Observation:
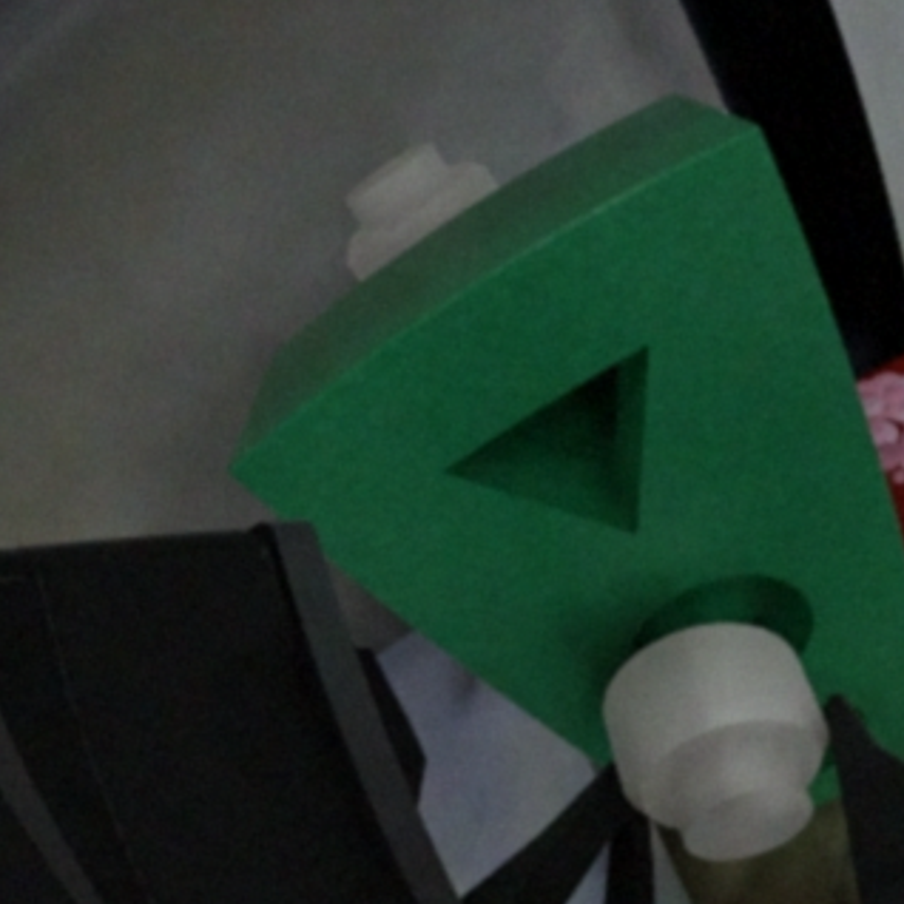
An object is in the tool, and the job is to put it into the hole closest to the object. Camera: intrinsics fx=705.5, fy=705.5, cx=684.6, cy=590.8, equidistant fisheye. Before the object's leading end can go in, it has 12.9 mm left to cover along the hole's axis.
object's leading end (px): [705, 699]
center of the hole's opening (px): [723, 648]
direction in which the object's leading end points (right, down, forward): [-0.24, -0.65, 0.72]
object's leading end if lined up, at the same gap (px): [741, 691]
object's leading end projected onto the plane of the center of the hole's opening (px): [688, 655]

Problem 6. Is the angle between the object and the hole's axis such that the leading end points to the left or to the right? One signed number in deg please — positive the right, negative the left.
1

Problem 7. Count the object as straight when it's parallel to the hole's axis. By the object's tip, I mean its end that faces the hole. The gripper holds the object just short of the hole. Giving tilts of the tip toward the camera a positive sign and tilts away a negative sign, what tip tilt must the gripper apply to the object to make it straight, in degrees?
+5°

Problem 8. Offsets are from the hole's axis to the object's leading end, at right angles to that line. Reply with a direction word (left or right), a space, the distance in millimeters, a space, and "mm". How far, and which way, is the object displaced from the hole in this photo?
left 8.2 mm

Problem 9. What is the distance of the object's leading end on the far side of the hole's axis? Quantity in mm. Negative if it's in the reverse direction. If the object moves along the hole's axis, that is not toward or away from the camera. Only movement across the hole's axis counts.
-2.5
